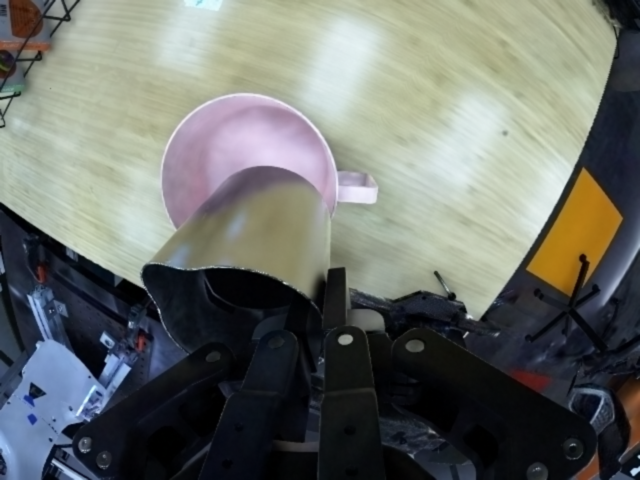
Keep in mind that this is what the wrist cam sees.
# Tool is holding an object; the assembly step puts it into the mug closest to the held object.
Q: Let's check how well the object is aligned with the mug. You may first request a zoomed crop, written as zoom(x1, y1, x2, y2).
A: zoom(100, 20, 480, 400)
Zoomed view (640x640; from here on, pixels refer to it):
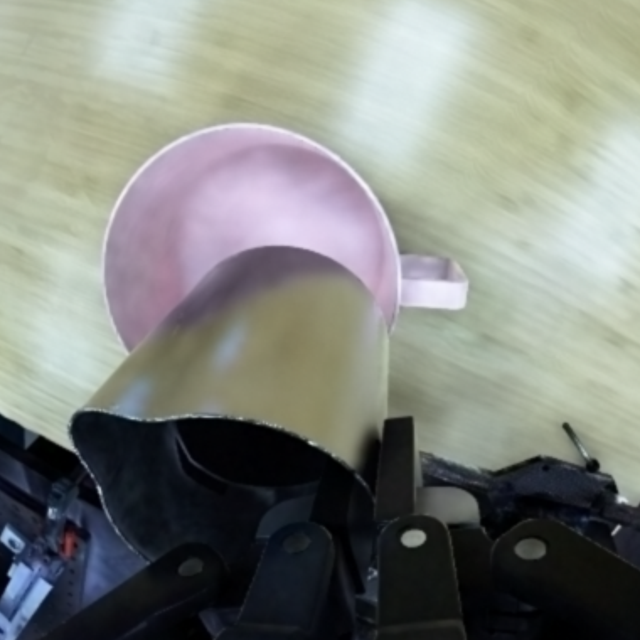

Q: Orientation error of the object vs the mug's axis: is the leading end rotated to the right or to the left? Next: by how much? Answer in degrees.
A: 1.5° left

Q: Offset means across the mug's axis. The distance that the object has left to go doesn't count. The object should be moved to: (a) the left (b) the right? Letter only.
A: a

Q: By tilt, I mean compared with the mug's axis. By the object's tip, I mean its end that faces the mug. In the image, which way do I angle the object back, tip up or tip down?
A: Tip down

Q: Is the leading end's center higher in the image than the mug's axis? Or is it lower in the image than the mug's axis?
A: lower

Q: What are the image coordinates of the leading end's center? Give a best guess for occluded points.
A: (283, 342)

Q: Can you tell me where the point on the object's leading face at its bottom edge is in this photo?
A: (292, 423)

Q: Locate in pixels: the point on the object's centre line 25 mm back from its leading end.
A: (272, 382)

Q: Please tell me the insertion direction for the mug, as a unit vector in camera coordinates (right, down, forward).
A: [0.01, -0.42, 0.91]

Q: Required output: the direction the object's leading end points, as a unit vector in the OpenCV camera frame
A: [-0.01, -0.55, 0.84]

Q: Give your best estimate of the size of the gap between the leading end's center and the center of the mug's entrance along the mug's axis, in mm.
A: 16.7

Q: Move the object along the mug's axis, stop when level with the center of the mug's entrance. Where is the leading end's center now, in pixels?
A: (290, 327)

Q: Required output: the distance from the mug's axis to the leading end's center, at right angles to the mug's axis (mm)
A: 25.9
